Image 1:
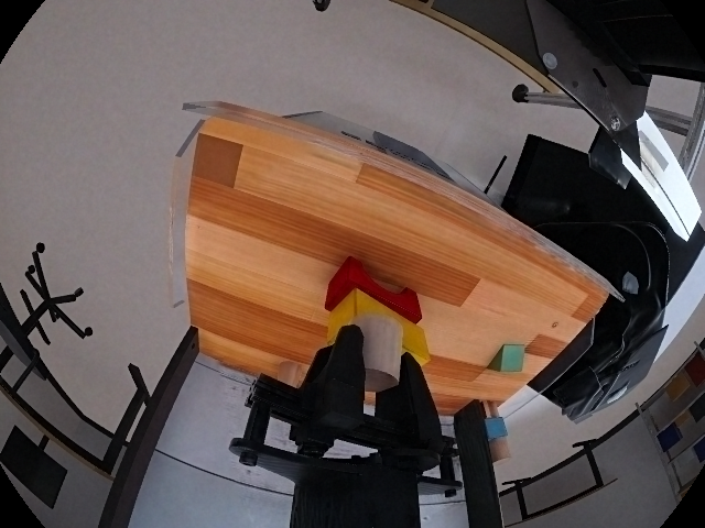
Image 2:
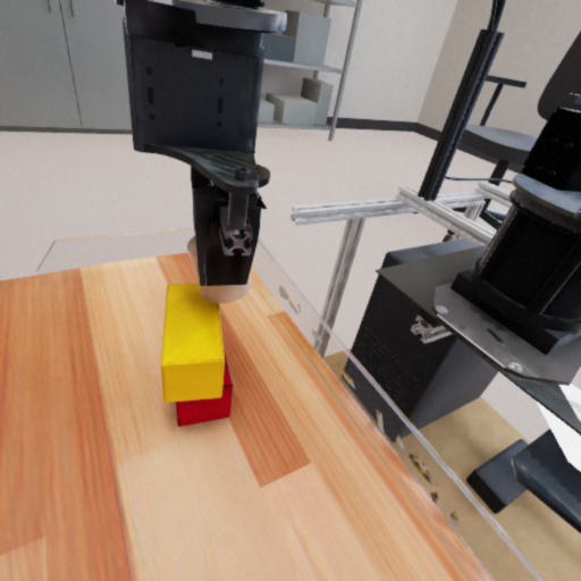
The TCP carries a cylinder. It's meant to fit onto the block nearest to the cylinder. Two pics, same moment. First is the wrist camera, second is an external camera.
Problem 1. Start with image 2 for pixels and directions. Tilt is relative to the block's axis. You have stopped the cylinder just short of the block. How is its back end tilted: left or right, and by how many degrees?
Left, 13°
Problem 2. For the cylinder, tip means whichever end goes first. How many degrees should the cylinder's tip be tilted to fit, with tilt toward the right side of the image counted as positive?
-13°
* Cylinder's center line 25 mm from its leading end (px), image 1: (369, 371)
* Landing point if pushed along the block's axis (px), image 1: (375, 323)
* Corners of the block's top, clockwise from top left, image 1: (325, 345), (355, 319), (431, 361), (400, 381)
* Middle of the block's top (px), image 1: (380, 354)
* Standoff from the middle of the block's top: 4.3 mm
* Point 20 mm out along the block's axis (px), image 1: (382, 382)
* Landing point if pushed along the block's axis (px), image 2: (225, 292)
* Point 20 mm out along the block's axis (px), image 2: (192, 285)
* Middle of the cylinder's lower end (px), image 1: (375, 328)
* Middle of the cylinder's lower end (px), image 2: (226, 286)
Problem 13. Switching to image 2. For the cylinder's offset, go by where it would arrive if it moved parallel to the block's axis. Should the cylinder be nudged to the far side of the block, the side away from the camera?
No
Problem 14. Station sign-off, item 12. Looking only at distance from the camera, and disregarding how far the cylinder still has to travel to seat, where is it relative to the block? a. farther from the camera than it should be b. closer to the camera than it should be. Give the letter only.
a
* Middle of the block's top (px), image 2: (192, 317)
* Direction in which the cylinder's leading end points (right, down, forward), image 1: [0.17, -0.68, 0.72]
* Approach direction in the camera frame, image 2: [-0.15, 0.80, 0.59]
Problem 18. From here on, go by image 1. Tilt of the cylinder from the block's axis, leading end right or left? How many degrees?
Right, 9°
